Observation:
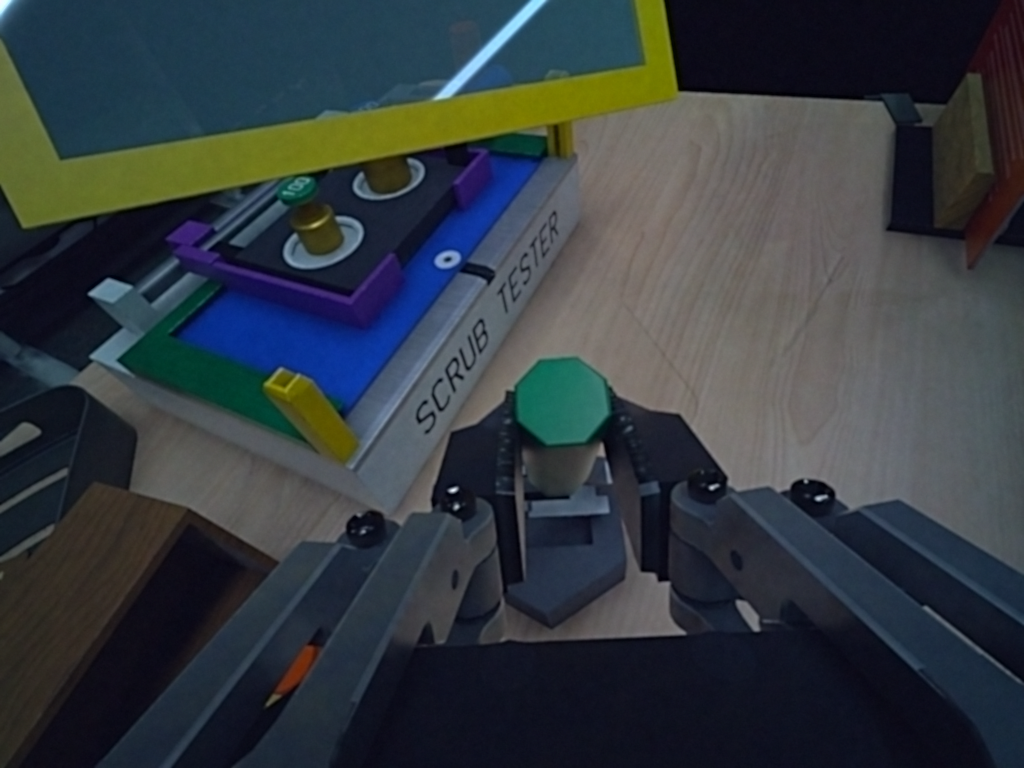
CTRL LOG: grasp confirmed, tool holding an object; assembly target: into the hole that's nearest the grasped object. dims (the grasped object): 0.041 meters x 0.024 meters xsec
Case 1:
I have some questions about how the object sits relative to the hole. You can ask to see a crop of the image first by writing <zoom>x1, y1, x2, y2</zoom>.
<zoom>410, 70, 920, 580</zoom>
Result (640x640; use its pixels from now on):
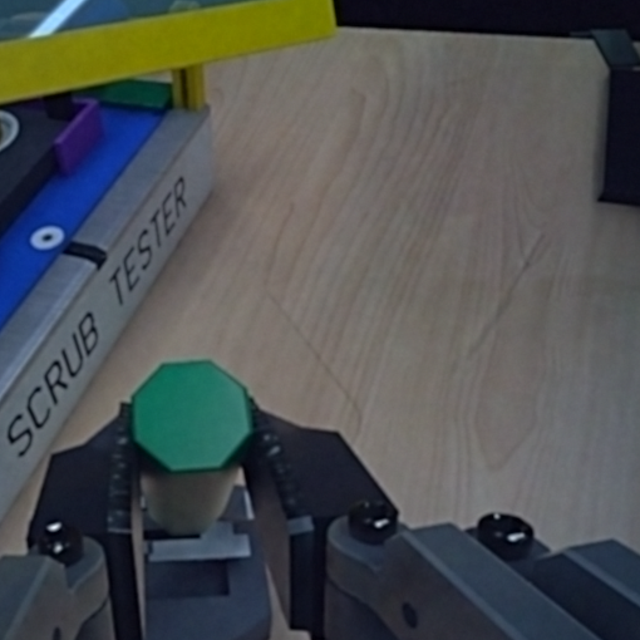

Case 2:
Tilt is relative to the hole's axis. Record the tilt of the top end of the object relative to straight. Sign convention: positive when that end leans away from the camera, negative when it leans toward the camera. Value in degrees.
-17°

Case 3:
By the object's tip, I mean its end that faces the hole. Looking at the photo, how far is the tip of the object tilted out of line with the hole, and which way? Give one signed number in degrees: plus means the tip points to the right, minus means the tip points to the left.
-2°

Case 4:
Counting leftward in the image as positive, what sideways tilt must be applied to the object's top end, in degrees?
2°

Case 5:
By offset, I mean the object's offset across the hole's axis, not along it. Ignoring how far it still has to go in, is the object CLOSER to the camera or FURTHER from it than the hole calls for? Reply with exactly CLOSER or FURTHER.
FURTHER

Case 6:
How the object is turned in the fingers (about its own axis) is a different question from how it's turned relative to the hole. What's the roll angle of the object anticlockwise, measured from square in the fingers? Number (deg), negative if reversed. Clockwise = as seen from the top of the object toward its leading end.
-1
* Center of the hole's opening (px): (165, 562)
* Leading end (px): (184, 524)
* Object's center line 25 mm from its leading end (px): (185, 510)
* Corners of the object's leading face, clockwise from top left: (122, 493), (241, 485), (249, 557), (125, 564)
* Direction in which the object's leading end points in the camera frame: [0.07, 0.36, 0.93]
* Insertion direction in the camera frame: [0.15, 0.60, 0.78]
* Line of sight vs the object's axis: 9°
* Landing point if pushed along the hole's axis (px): (188, 545)
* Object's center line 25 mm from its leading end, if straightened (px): (178, 488)
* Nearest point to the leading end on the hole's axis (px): (160, 542)
